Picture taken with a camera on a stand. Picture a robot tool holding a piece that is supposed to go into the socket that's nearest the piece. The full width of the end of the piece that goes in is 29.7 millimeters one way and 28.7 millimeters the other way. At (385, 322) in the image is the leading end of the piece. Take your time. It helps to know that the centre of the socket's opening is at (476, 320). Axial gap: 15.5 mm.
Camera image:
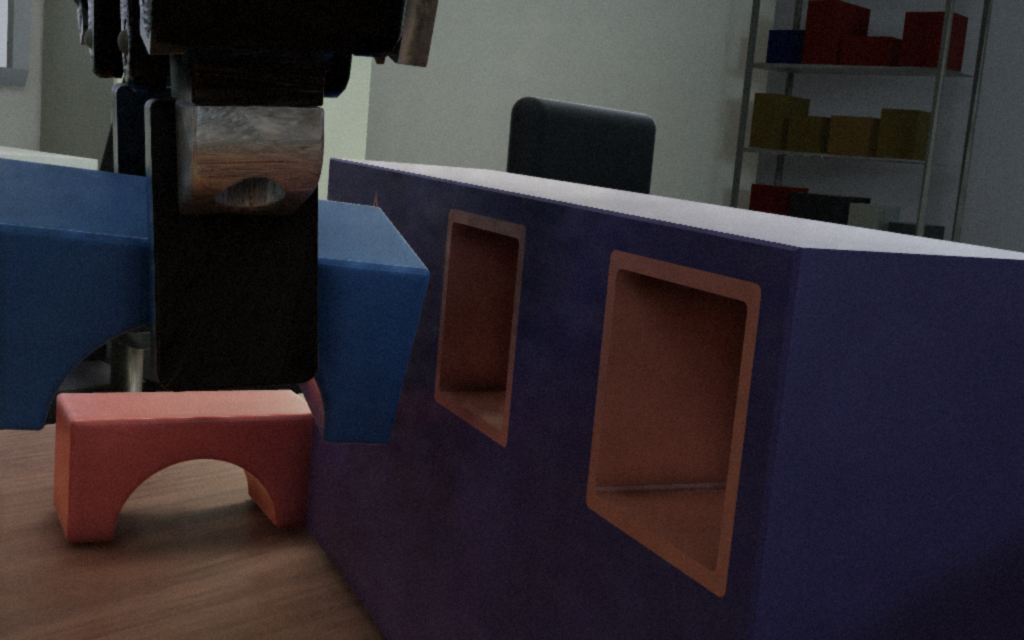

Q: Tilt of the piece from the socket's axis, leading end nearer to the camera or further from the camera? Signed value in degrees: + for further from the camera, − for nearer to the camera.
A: 2

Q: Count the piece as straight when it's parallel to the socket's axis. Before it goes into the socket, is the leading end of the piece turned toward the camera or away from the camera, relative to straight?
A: away

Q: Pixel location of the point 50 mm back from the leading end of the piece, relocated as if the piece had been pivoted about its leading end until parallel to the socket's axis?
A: (49, 315)

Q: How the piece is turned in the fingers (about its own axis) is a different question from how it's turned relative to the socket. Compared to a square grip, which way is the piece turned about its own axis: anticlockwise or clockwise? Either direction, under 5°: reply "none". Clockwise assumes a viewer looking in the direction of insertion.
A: clockwise

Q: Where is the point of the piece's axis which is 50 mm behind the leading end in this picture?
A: (51, 292)

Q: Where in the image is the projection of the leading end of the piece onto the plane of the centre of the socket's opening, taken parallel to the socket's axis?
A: (475, 324)

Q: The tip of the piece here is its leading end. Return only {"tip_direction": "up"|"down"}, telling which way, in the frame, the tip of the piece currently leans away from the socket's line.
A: {"tip_direction": "down"}

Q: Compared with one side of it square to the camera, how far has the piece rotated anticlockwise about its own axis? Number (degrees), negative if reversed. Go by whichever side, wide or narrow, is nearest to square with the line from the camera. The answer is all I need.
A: -23

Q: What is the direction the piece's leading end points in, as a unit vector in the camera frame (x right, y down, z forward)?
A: [0.90, 0.09, 0.42]

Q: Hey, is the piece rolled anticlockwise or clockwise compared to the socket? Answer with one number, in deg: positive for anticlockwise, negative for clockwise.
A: -15

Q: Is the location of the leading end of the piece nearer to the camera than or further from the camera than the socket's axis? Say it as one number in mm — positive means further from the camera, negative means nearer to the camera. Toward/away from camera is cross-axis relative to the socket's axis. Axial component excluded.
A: 0

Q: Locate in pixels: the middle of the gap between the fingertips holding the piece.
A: (208, 351)

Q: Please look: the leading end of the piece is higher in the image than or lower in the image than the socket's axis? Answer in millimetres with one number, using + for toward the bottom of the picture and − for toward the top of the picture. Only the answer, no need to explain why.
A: 1

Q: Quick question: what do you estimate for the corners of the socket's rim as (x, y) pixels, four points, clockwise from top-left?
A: (452, 220), (519, 239), (502, 432), (438, 390)
